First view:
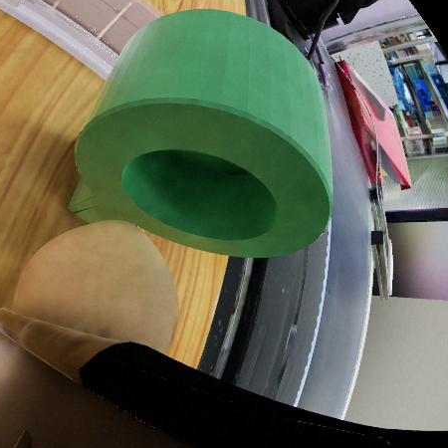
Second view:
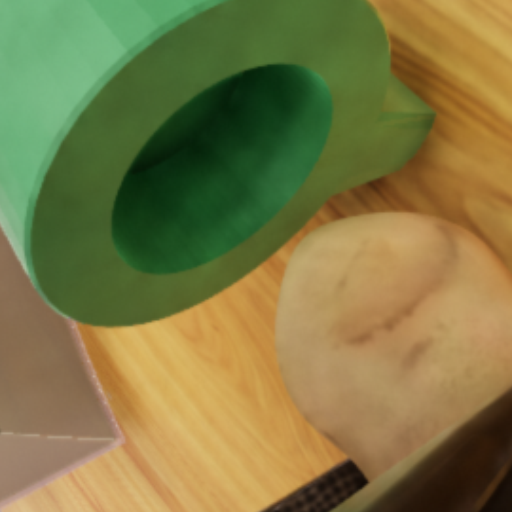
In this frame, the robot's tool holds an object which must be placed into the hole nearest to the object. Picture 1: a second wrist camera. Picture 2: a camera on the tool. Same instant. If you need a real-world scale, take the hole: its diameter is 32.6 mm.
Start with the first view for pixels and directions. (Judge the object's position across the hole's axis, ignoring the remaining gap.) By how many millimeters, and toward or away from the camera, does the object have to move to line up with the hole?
3.5 mm toward the camera.

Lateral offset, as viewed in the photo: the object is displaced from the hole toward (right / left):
Left

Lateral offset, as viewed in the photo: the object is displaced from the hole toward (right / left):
Left

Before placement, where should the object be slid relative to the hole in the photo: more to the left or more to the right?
It should be slid more to the right.
